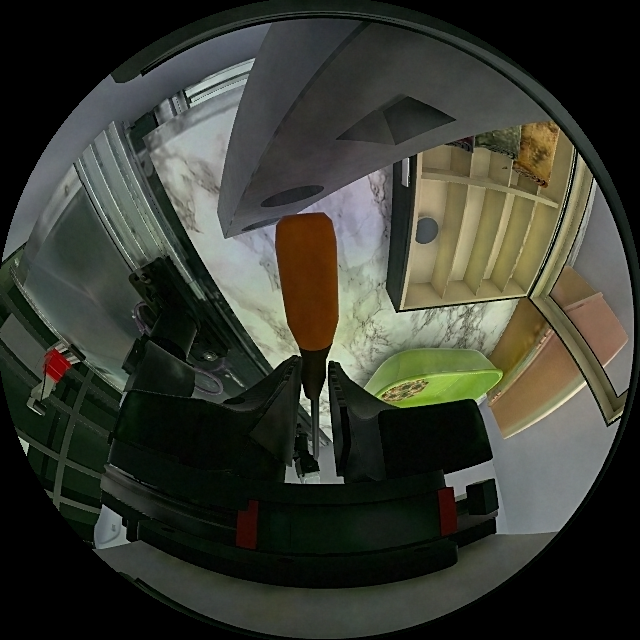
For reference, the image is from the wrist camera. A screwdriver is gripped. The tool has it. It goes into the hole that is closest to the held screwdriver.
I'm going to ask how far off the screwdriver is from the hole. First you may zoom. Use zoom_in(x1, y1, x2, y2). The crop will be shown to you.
zoom_in(200, 130, 510, 440)
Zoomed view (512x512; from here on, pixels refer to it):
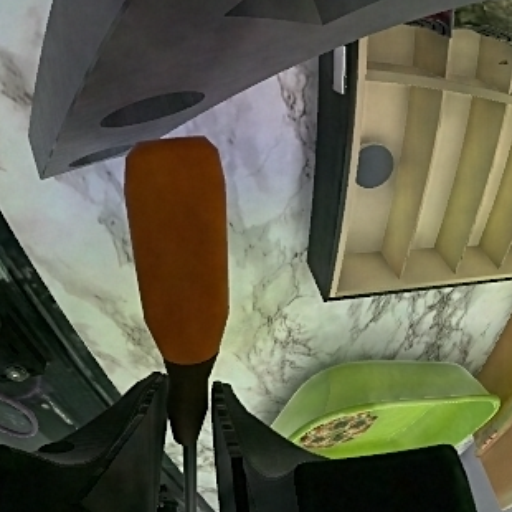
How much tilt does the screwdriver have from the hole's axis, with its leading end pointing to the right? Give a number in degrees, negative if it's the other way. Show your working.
Leading end at [171, 136]
50 mm back along its center line: [181, 305]
If it were straight, that would be at [218, 308]
The difference has a component of 36.0 px to the left
At about 3.35 px/mm, that's 36.0 / 3.35 = 10.7 mm
Its back end leans asin(10.7 / 50) = 12° that way, so its leading end points to the right
Answer: 12
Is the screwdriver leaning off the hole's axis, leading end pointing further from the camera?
no
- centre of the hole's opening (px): [152, 110]
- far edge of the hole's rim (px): [155, 119]
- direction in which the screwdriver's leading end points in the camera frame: [-0.04, -0.89, -0.46]
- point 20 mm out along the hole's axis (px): [170, 174]
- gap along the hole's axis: 10.5 mm
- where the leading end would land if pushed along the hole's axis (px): [161, 101]
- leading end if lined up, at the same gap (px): [162, 143]
